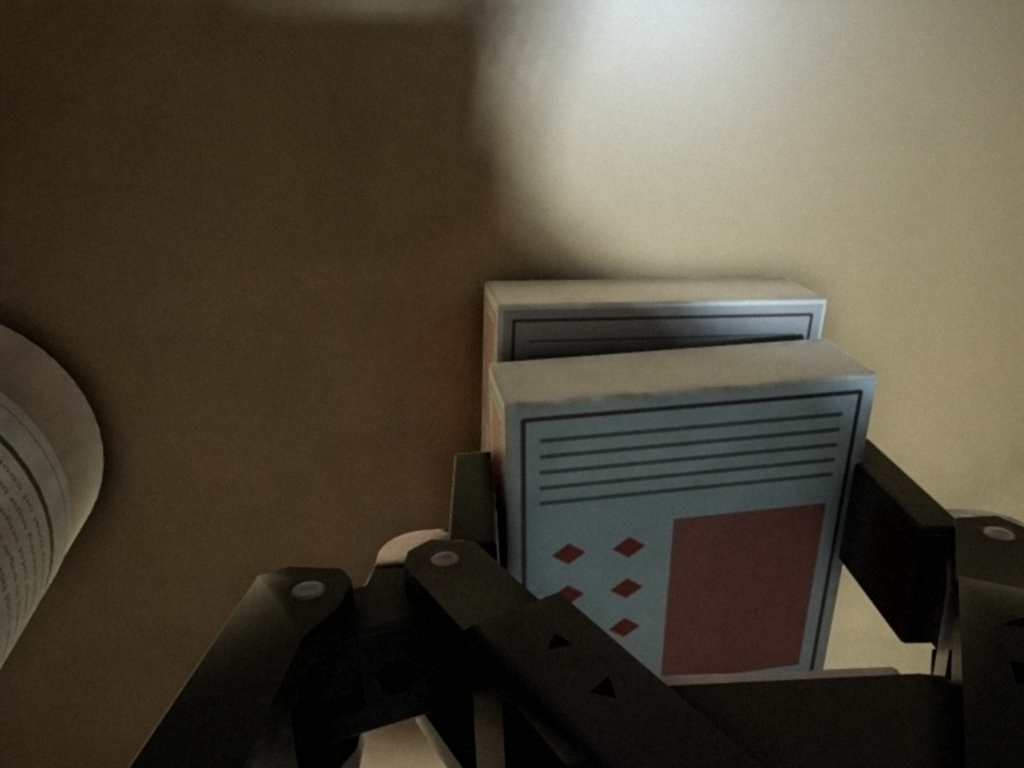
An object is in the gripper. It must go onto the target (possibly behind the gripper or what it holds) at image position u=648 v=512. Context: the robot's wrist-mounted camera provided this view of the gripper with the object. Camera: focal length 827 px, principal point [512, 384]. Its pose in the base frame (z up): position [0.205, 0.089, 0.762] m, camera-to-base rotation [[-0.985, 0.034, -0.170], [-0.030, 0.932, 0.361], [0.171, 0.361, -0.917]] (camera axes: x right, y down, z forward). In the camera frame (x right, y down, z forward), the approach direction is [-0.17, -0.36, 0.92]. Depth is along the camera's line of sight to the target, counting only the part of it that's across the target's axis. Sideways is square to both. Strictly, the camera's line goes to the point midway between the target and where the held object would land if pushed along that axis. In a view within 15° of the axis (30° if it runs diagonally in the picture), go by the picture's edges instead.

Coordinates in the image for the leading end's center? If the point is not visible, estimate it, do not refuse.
[648, 551]
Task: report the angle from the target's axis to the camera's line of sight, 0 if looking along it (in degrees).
36
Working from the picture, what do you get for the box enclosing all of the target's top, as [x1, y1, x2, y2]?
[486, 297, 831, 701]
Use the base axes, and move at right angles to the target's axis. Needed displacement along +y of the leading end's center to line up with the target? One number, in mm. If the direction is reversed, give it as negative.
-7.5
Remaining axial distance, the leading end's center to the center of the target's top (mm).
3.0 mm
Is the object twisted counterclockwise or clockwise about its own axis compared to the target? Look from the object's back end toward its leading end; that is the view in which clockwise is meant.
counterclockwise
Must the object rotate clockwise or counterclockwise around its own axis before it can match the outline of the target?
clockwise
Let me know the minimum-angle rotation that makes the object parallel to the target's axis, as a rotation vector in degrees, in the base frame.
[2, 0, 0]
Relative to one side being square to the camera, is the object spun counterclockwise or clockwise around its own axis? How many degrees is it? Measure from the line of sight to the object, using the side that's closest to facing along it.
27° clockwise
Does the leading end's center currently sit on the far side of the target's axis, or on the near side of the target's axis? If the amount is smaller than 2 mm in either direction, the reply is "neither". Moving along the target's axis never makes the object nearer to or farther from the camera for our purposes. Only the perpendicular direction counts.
far side
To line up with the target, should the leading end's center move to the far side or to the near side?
near side
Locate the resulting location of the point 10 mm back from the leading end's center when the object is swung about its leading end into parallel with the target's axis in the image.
[665, 579]
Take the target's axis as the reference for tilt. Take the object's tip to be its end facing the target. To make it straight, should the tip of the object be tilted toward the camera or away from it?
The tip should be tilted 2° away from the camera.
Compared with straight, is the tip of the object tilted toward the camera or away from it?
The tip is tilted 2° toward the camera.
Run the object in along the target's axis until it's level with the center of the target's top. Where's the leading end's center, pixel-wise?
[644, 543]
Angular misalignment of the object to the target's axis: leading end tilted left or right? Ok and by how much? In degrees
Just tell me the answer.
1° right
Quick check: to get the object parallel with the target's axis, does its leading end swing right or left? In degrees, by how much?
1° left
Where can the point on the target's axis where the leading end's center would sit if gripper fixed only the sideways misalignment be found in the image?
[653, 519]
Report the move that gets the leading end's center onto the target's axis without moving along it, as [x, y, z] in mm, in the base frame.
[-0.2, -7.5, 0.0]
